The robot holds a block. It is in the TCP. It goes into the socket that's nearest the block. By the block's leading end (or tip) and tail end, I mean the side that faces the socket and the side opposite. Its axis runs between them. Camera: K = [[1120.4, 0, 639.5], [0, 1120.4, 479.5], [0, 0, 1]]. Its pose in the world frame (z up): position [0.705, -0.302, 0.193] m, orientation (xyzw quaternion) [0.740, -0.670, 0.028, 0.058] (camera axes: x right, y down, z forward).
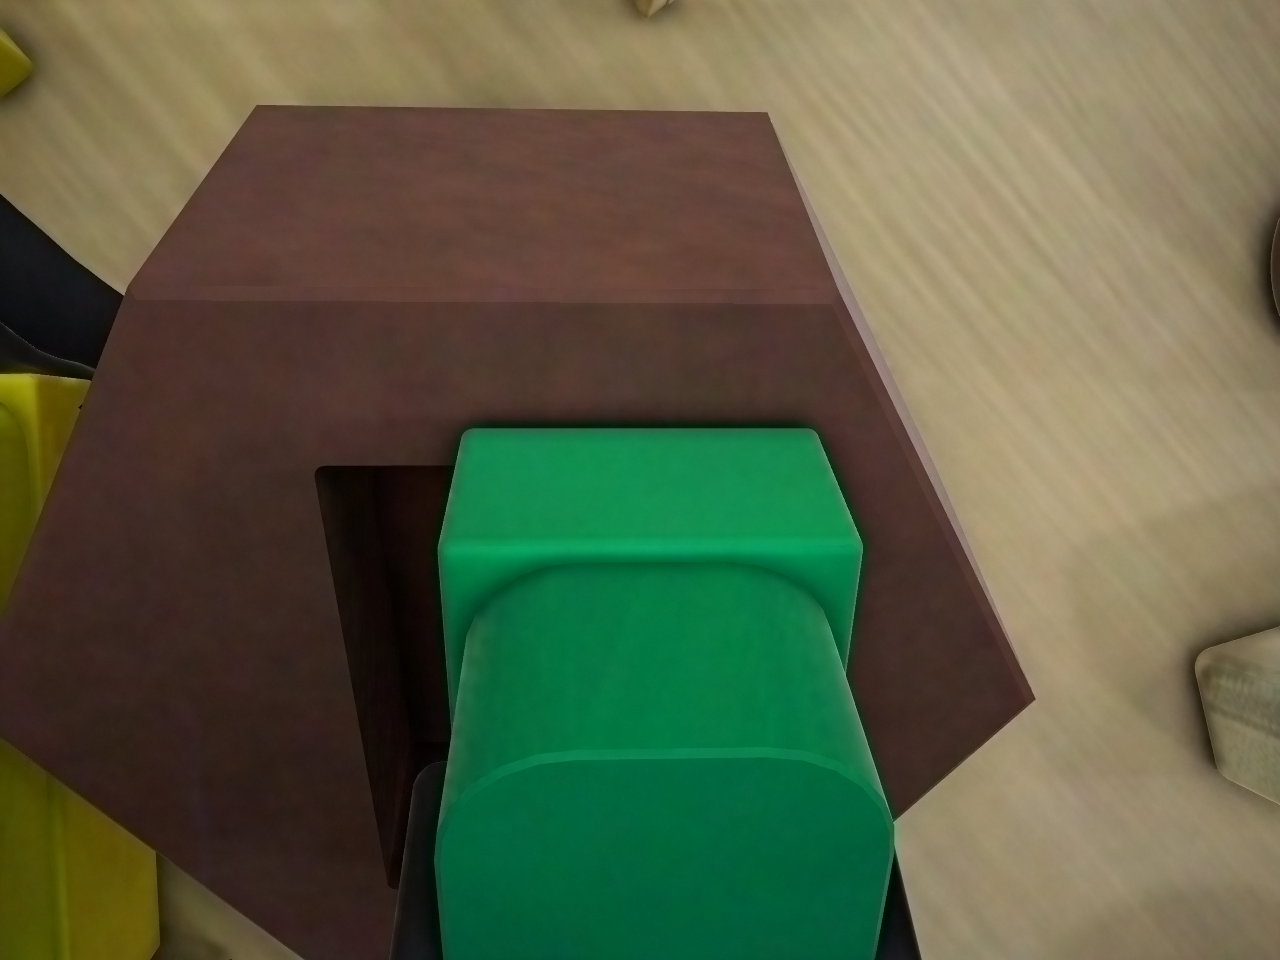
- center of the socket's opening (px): (512, 709)
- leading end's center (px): (634, 711)
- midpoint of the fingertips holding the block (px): (646, 839)
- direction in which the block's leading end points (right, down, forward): [-0.04, -0.48, 0.88]
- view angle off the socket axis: 48 degrees
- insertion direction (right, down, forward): [-0.04, -0.60, 0.80]
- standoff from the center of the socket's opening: 6.4 mm
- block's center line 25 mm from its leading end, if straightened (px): (646, 943)
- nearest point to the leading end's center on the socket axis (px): (509, 757)

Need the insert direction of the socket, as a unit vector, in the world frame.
[0.56, 0.00, -0.83]

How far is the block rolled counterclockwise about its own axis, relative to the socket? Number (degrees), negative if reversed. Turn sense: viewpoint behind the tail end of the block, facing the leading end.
0

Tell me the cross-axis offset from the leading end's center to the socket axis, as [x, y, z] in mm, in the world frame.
[-6.9, 11.8, -4.6]

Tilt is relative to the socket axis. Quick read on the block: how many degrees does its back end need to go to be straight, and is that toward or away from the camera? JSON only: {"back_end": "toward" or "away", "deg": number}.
{"back_end": "away", "deg": 8}

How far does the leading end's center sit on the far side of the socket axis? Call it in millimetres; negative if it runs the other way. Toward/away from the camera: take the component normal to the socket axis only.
-6.9

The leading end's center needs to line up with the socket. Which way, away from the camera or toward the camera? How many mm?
away, 6.9 mm

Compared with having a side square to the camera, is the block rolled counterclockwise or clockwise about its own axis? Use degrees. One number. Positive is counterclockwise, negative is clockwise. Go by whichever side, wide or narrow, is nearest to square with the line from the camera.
-4

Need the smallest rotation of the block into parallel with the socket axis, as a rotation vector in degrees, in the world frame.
[1, -8, 1]
